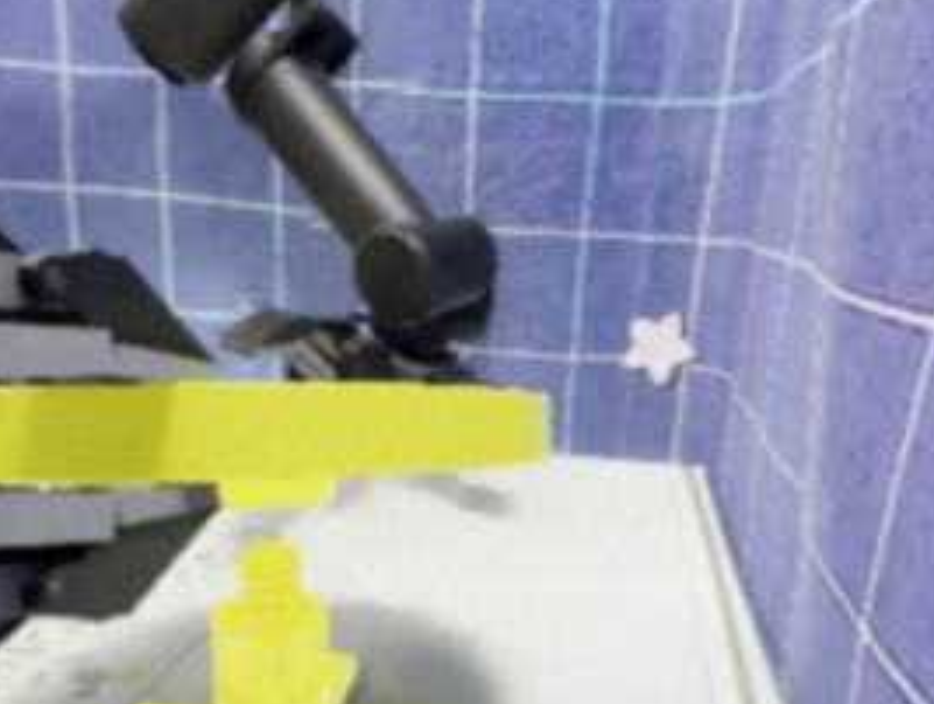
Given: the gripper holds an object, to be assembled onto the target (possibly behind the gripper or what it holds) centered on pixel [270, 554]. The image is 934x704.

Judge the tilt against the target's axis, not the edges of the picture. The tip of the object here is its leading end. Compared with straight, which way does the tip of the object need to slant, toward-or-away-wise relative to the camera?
Away from the camera
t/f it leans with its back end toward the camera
false
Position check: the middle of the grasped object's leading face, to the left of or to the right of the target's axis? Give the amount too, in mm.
1.7 mm right
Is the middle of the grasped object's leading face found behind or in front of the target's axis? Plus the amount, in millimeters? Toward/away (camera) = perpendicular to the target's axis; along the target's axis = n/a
Hard to tell from this view: probably between 7.0 mm in front and 4.0 mm behind. A closer look or another angle would help.
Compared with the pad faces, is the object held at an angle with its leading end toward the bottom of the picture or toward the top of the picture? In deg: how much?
90° down
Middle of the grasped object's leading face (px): (273, 501)
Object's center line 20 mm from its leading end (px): (273, 444)
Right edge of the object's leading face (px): (334, 499)
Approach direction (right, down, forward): [-0.07, 0.95, 0.29]
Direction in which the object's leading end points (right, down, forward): [0.02, 1.00, -0.02]
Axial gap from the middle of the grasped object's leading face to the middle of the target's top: 20.0 mm
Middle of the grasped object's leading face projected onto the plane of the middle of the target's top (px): (274, 553)
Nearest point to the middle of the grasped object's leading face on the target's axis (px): (268, 502)
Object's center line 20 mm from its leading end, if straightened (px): (272, 447)
